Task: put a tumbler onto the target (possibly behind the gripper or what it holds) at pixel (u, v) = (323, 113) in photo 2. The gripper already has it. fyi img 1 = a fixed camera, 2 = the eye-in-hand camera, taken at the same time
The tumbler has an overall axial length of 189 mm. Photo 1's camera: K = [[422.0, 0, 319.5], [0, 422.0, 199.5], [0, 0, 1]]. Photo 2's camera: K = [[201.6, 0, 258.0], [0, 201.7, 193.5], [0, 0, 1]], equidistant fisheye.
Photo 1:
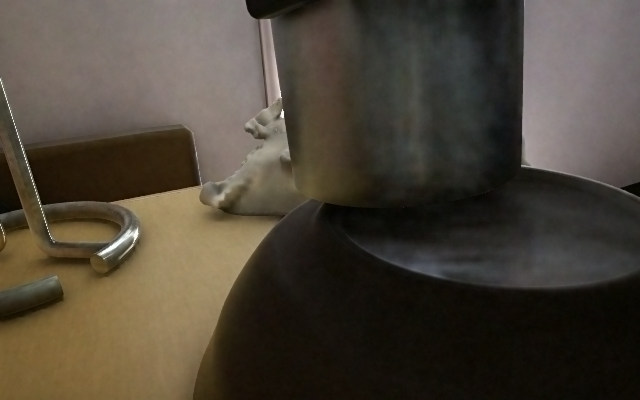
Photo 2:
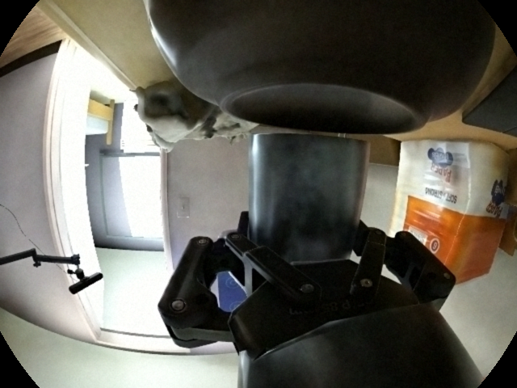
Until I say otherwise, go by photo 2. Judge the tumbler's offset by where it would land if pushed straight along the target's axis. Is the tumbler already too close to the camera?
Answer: No
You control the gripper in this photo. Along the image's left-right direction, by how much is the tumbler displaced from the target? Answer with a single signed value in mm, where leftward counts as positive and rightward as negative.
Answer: +7.2 mm
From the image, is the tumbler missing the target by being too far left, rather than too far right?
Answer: Yes
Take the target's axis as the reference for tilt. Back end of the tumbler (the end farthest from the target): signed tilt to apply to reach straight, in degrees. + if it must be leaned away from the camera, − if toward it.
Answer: -5°
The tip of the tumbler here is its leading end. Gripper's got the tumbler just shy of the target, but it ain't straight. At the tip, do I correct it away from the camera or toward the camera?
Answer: Away
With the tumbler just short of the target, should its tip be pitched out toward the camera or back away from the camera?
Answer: Back away from the camera
